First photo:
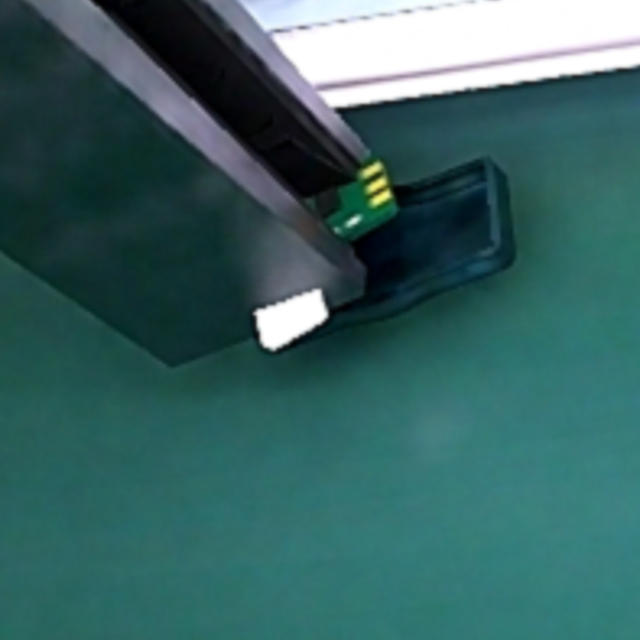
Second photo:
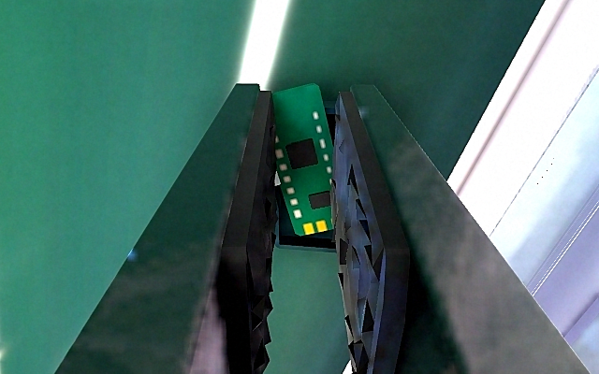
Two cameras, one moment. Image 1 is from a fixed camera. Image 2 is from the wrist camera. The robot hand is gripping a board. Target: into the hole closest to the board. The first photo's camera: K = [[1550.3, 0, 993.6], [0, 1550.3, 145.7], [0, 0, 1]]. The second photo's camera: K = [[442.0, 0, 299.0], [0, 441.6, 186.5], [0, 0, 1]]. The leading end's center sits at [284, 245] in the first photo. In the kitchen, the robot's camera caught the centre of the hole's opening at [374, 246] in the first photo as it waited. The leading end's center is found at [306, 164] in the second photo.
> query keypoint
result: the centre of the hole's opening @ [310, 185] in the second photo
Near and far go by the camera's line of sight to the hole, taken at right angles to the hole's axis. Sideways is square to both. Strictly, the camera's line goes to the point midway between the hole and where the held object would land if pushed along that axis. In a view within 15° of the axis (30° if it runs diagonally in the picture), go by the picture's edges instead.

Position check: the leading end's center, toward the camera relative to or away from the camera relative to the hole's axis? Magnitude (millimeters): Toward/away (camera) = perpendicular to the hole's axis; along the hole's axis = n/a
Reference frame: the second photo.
Toward, 8 mm
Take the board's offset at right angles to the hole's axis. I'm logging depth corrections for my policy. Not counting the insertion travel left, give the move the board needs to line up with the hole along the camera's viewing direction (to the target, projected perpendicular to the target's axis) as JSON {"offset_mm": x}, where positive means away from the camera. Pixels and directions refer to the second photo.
{"offset_mm": 8}
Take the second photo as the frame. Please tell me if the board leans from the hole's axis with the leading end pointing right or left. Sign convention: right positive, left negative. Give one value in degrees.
-7.4
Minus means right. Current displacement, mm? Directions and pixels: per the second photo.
2 mm
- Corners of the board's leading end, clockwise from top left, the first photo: [170, 277], [381, 158], [400, 213], [181, 338]
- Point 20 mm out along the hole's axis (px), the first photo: [278, 165]
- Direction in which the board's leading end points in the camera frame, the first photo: [0.25, 0.62, 0.75]
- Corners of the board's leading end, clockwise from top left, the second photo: [253, 97], [318, 81], [351, 221], [296, 233]
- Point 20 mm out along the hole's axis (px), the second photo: [297, 245]
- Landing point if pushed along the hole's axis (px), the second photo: [309, 149]
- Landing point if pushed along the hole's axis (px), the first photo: [315, 269]
